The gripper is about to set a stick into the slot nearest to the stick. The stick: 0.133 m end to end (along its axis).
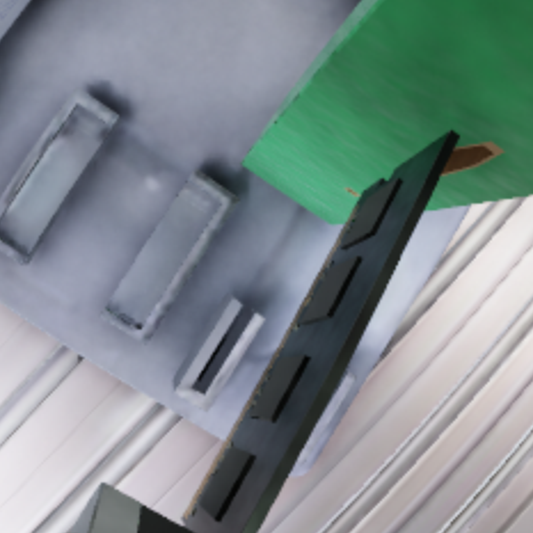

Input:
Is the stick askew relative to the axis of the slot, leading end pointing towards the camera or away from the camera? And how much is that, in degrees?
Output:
away, 13 degrees
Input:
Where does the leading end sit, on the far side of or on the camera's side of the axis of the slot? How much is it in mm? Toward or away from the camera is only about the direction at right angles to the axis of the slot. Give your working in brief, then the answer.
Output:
Leading end at [405, 166], slot at [447, 162]
Gap along the axis ≈ 8.1 mm
Pushed straight in, it lands at [431, 123]
Its miss has a component of 25.0 px towards the camera
Scale that way ≈ 2.03 px/mm
Offset = 25.0 / 2.03 = 12.3 mm
Answer: camera's side, 12.3 mm
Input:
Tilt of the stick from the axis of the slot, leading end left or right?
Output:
left
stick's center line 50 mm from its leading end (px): [242, 470]
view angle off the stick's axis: 61 degrees
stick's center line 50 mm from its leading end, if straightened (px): [227, 452]
